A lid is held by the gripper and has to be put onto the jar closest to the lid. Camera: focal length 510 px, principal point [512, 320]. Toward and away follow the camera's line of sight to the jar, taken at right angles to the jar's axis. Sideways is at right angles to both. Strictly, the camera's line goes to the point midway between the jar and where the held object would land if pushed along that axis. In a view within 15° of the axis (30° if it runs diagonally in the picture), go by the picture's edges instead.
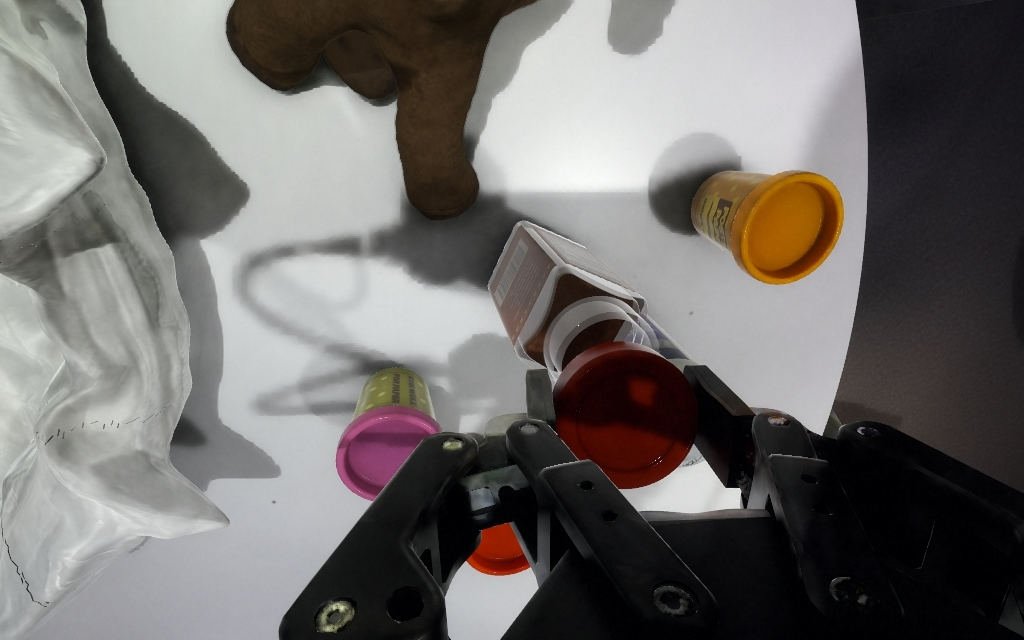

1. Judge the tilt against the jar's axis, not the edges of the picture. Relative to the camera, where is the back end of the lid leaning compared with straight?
Toward the camera

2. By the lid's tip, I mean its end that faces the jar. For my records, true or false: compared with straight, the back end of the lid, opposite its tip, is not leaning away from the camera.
True

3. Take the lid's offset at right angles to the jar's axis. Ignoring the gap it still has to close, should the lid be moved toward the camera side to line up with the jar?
Yes

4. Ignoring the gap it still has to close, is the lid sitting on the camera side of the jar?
No

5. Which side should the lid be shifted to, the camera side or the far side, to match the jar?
The camera side, 6.5 mm.

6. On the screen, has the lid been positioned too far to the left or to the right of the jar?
It has been positioned too far to the left.
